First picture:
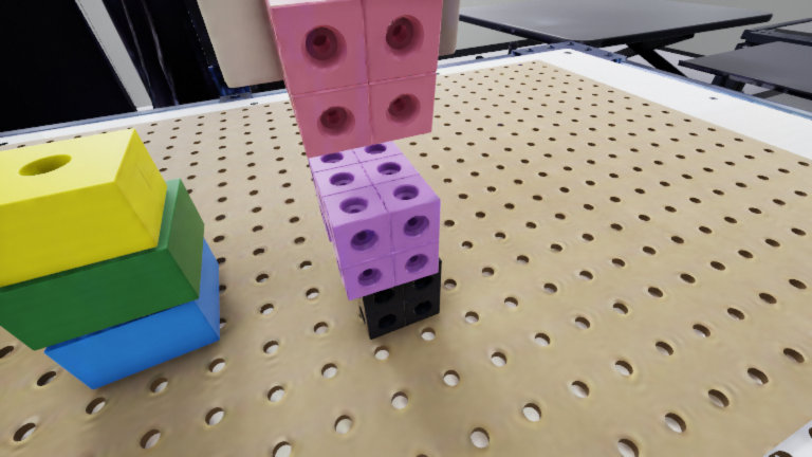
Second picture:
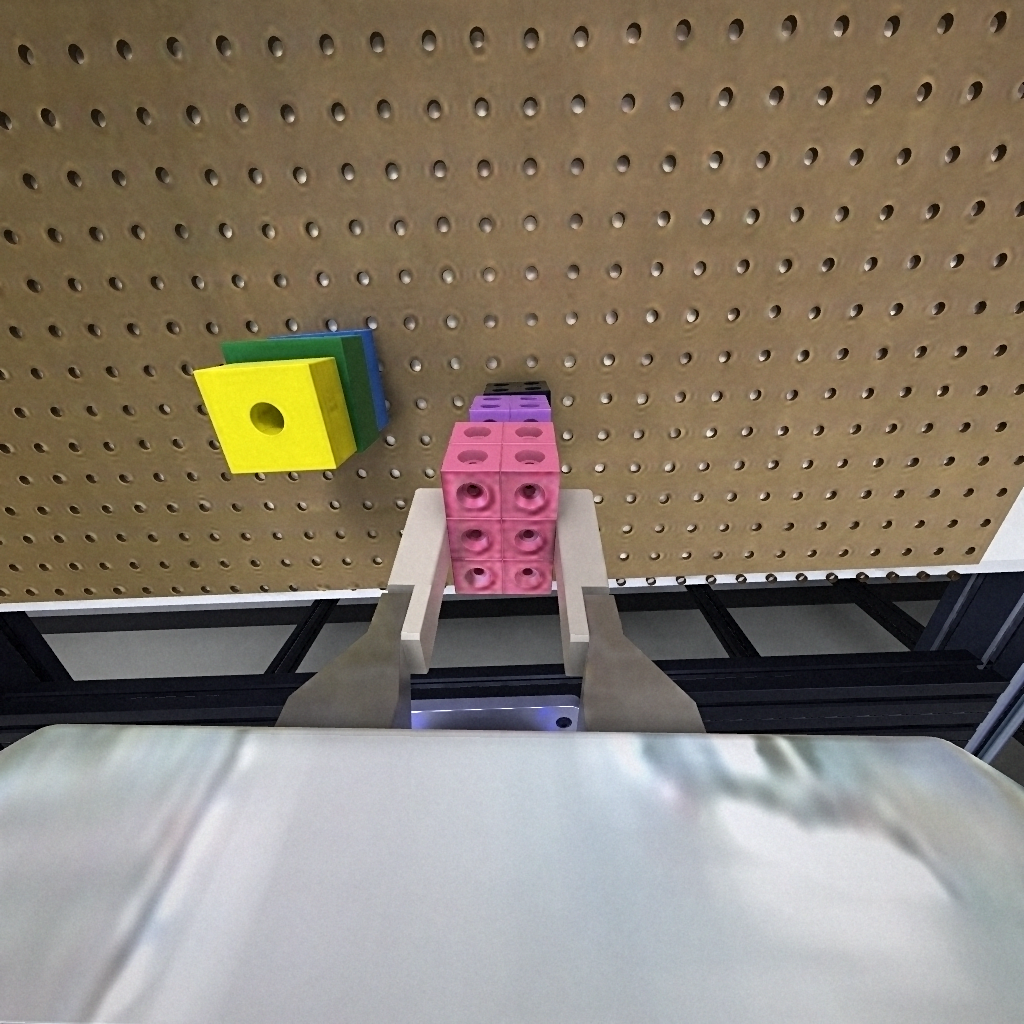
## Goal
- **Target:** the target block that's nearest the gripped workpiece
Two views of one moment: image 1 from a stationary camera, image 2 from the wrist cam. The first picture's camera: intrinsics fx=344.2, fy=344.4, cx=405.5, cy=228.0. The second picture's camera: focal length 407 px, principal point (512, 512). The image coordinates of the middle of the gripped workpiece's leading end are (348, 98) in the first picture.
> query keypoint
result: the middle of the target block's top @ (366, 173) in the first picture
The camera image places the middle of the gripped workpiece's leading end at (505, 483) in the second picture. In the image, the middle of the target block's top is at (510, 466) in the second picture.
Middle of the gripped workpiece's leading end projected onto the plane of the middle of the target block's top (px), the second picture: (506, 461)
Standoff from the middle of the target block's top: 31 mm
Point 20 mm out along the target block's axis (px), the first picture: (360, 127)
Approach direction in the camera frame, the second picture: [0.00, -0.44, 0.90]
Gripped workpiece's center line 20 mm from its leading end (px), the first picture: (341, 40)
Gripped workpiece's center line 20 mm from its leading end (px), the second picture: (503, 508)
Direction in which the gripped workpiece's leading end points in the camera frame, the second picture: [0.02, -0.59, 0.81]
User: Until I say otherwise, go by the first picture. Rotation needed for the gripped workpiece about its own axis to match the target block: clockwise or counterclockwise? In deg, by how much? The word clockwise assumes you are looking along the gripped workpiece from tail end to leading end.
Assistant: Counterclockwise, 1°
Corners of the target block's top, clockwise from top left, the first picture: (305, 152), (389, 135), (442, 199), (331, 228)
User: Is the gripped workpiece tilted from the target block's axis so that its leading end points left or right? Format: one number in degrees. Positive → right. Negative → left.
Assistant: -1
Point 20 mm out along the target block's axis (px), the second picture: (510, 480)
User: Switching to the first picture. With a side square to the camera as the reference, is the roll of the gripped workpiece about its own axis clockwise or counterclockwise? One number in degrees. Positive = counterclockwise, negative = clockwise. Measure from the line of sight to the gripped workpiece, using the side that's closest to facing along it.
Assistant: 11
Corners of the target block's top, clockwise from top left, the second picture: (467, 409), (551, 408), (548, 516), (474, 517)
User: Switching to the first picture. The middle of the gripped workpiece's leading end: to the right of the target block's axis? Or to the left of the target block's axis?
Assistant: Left
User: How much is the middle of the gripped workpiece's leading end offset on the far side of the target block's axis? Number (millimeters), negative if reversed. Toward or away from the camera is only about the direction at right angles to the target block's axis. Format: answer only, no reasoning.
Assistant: 2
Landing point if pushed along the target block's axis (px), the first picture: (358, 171)
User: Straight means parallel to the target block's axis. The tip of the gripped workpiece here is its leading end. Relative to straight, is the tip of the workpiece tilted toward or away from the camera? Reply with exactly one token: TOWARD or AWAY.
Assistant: AWAY
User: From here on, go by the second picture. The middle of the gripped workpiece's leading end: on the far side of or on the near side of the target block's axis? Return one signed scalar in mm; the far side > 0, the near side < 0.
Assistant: -3
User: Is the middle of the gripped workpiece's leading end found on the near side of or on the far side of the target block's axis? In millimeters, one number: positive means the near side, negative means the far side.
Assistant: 3
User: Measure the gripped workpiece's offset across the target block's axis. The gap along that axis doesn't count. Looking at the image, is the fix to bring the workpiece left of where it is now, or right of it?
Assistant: The fix is to bring it right.
